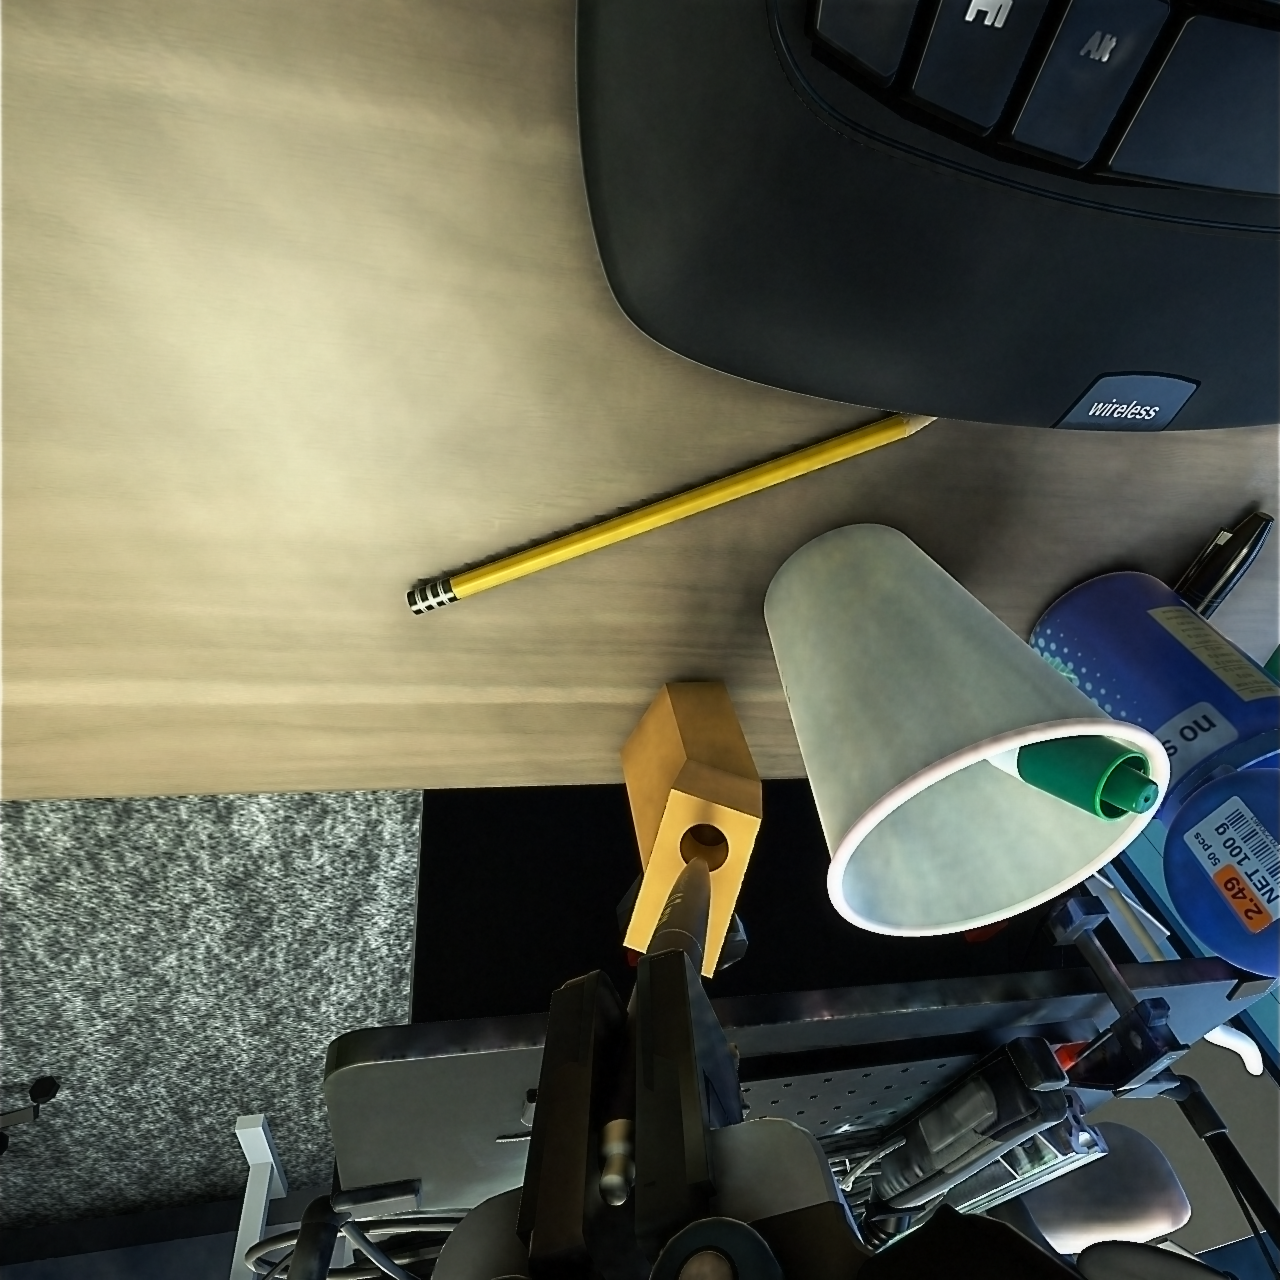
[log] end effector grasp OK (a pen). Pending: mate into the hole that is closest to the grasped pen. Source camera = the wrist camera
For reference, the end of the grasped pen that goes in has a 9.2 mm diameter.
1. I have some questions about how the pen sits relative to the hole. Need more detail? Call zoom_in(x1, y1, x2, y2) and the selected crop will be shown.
zoom_in(610, 780, 750, 920)
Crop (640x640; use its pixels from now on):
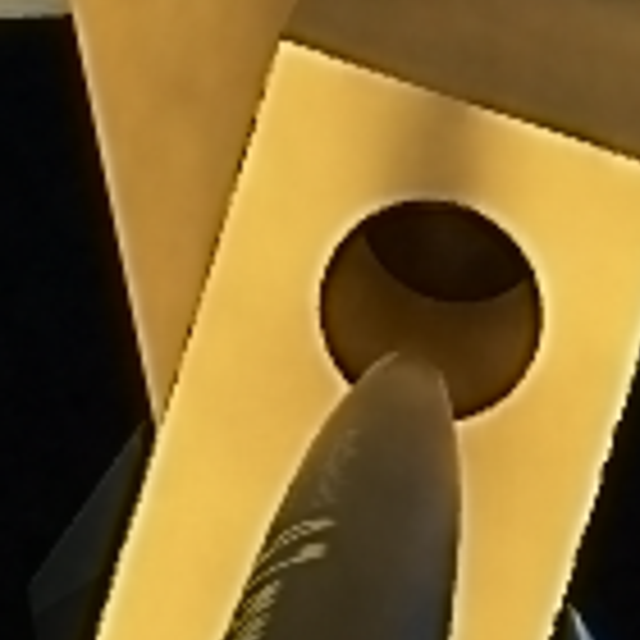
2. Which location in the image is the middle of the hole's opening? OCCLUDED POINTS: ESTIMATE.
[430, 311]
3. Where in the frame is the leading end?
[404, 394]
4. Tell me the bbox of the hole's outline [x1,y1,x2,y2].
[318, 199, 542, 423]
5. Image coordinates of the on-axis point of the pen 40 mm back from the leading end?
[353, 590]
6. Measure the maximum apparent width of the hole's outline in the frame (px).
229 px
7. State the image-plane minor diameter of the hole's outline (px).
217 px
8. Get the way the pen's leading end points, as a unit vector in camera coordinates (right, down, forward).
[0.14, 0.05, 0.99]
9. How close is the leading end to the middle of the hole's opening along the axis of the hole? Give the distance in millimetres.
1.3 mm
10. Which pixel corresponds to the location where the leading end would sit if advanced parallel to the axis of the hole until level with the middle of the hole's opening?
[406, 387]
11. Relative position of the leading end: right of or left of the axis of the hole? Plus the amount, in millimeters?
Left, 0.3 mm
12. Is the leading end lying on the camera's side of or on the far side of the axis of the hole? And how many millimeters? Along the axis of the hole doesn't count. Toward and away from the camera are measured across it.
Far side, 5.0 mm
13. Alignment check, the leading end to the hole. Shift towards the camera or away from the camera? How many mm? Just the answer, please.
Towards, 5.0 mm
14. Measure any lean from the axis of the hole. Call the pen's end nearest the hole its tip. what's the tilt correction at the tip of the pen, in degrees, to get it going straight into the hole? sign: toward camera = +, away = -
+4°
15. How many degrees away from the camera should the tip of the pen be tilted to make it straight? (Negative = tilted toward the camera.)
-4°
